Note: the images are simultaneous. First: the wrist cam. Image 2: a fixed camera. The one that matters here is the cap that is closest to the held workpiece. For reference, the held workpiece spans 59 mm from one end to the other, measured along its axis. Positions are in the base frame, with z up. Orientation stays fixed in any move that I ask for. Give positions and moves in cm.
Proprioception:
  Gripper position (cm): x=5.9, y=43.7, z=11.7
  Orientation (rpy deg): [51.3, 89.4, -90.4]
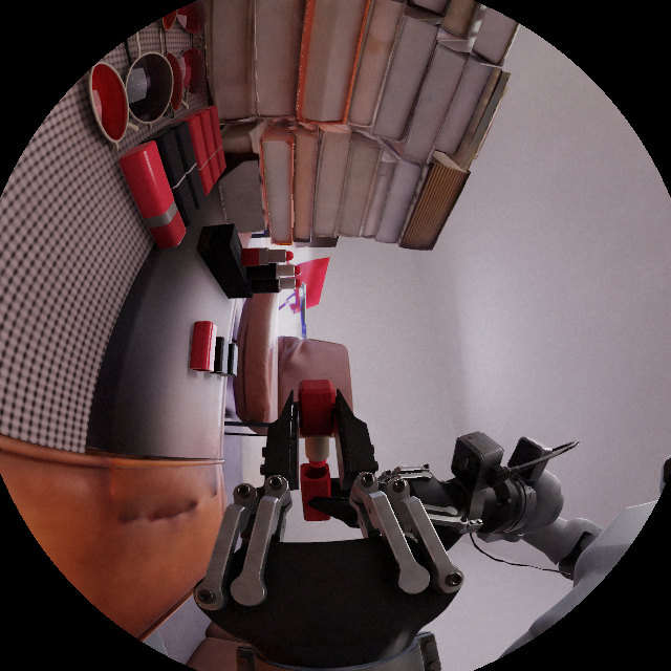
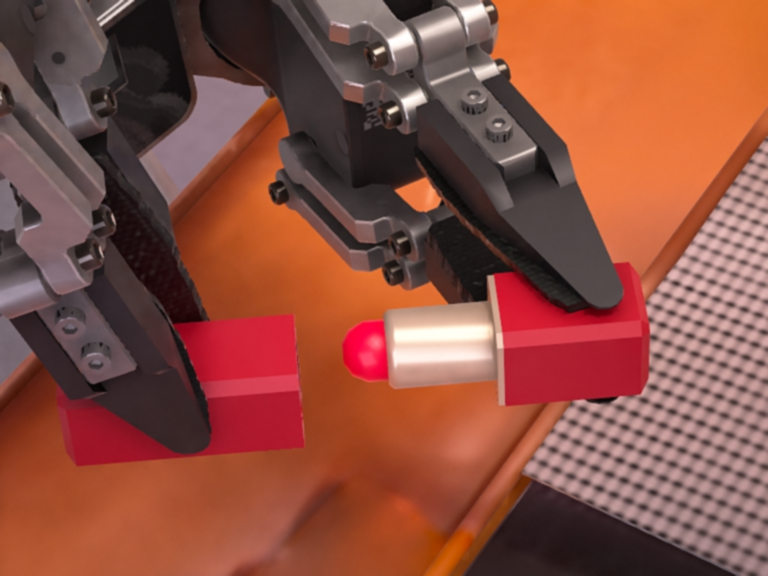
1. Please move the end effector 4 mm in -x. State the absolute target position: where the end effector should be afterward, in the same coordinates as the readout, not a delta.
x=5.5, y=43.7, z=11.7
